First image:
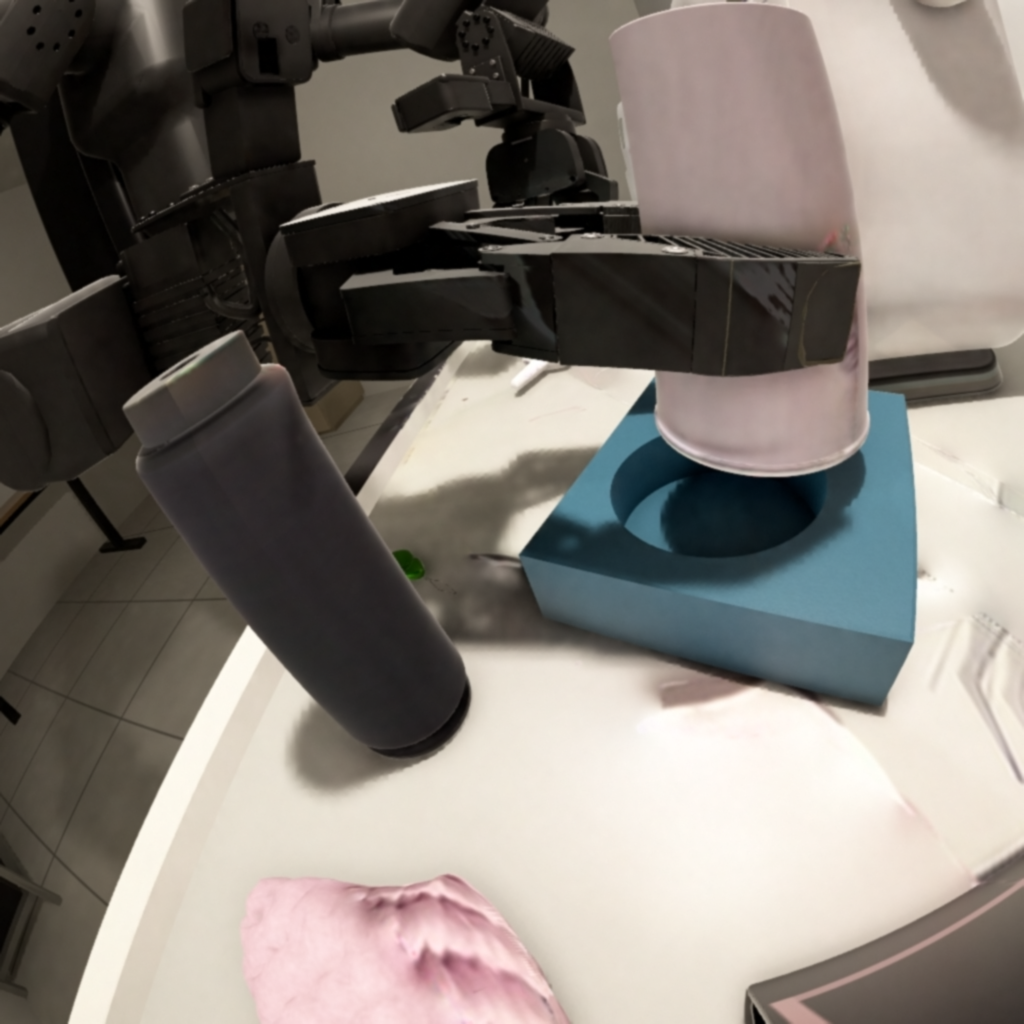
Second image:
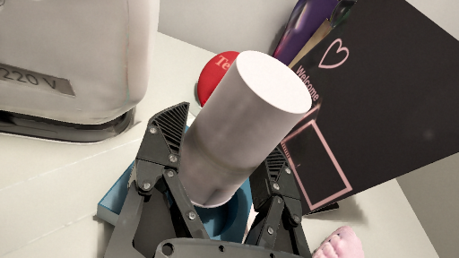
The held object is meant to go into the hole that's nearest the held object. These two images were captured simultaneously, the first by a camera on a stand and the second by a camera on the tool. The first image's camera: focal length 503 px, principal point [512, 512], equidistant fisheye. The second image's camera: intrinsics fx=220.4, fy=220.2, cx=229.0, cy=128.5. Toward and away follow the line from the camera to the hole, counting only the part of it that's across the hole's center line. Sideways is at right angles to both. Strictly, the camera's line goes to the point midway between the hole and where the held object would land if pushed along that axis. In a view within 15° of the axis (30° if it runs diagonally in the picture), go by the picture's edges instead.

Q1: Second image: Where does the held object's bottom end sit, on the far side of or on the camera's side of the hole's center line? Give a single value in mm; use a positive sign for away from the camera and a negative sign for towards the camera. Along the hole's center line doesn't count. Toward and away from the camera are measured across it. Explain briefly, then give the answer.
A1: The second image: leading end at [203, 170], hole at [205, 196]
The first image: leading end at [762, 412], hole at [718, 478]
Let g be the gap along the axis, d the offset away from the second image's camera, and s the offset to the right in the second image
s ≈ -17.7 mm
In the second image it looks 15.8 mm out along the axis: 0.49 g + 0.87 d + 0.07 s = 15.8
In the first image it looks 21.0 mm out along the axis: 0.8 g - 0.31 d - 0.51 s = 21.0
Solving: g = 18.5 mm, d = 9.2 mm
Answer: 9.2
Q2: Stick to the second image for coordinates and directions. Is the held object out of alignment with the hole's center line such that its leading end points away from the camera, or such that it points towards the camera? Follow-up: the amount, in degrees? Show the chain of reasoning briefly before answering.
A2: If it were straight, the held object would be seen about 34° from end-on
It's seen about 35° from end-on
Its rear end leans 35 - 34 = 1° away from the camera, so its leading end points towards the camera
Answer: 1° towards
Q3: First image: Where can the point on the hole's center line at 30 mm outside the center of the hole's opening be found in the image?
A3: [712, 400]
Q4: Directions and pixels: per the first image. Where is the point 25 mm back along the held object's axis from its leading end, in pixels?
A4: [761, 342]
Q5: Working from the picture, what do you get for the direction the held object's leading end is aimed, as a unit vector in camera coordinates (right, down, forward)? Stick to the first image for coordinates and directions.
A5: [0.26, 0.76, 0.59]
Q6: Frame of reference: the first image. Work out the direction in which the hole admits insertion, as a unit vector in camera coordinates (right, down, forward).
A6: [0.29, 0.76, 0.58]
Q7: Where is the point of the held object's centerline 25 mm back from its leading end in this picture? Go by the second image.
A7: [213, 157]
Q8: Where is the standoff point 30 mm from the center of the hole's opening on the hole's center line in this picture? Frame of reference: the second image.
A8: [217, 184]
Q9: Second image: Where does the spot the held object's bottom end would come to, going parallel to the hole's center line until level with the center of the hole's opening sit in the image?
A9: [197, 178]
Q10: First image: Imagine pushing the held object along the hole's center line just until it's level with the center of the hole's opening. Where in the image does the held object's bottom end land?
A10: [763, 458]
